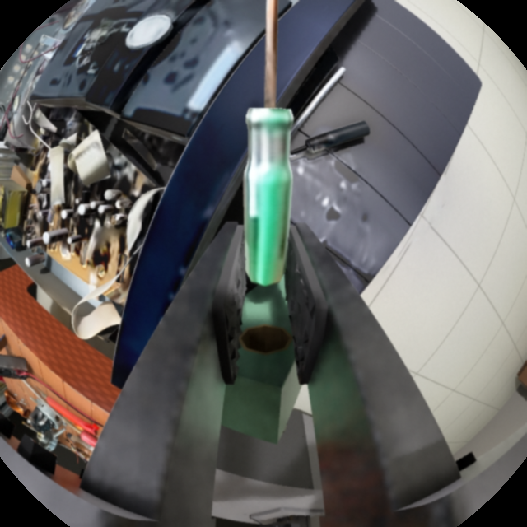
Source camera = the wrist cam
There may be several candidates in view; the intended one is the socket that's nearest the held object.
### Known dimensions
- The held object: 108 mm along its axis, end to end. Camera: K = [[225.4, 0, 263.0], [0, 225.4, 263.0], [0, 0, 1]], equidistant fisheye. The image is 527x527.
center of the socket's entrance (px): [265, 338]
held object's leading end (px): [265, 275]
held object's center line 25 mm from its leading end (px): [267, 212]
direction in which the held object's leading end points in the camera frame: [-0.02, 0.77, 0.64]
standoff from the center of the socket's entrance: 25.4 mm
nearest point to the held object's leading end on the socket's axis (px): [265, 277]
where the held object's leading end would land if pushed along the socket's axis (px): [265, 335]
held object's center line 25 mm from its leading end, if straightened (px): [265, 204]
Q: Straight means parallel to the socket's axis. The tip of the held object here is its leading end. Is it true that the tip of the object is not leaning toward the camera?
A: Yes
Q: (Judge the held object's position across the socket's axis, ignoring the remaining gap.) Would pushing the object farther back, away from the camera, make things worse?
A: Yes
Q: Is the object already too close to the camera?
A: No
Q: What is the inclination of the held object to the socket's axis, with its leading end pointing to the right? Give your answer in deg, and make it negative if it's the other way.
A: -1
